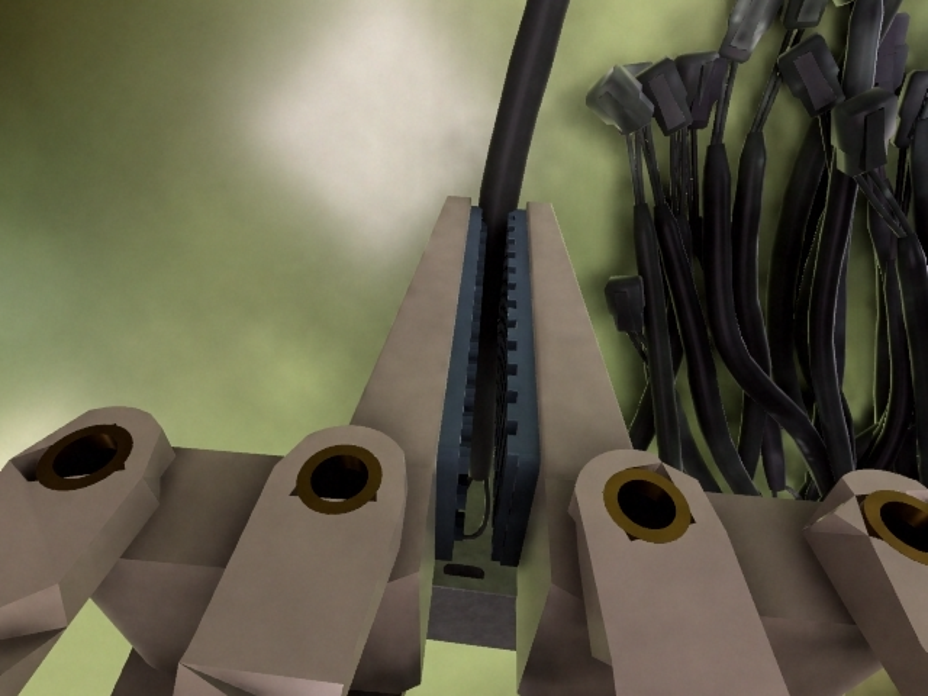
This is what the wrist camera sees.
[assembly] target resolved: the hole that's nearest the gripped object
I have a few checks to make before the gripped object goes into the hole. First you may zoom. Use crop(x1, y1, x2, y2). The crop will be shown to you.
crop(350, 380, 550, 580)
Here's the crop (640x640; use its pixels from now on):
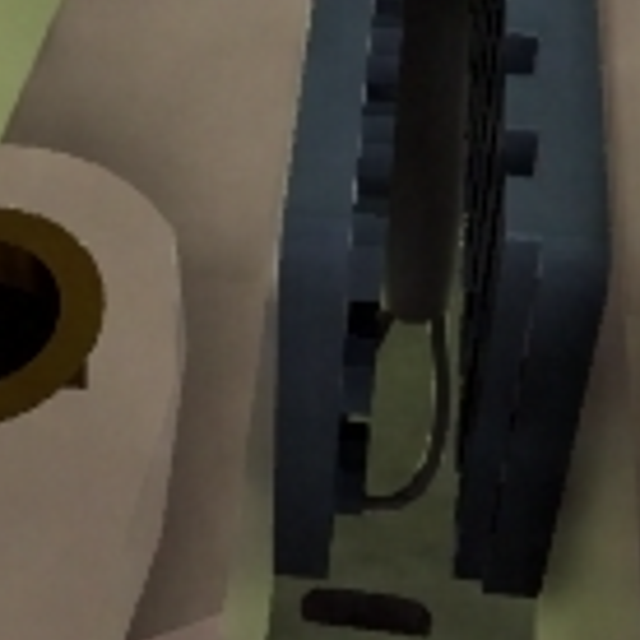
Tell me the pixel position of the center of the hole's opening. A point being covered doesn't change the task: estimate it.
[366, 610]
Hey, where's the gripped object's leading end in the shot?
[372, 509]
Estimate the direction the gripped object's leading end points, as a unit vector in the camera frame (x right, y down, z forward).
[-0.10, 0.84, 0.53]
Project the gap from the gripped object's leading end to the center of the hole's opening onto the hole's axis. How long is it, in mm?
12.3 mm
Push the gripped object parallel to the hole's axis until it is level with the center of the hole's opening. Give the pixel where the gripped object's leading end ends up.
[356, 609]
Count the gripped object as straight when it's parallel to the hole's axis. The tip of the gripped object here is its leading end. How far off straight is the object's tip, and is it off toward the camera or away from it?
3.2°, away from the camera
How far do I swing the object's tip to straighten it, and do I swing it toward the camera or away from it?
3.2°, toward the camera
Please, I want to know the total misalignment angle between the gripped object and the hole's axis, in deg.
3.2°
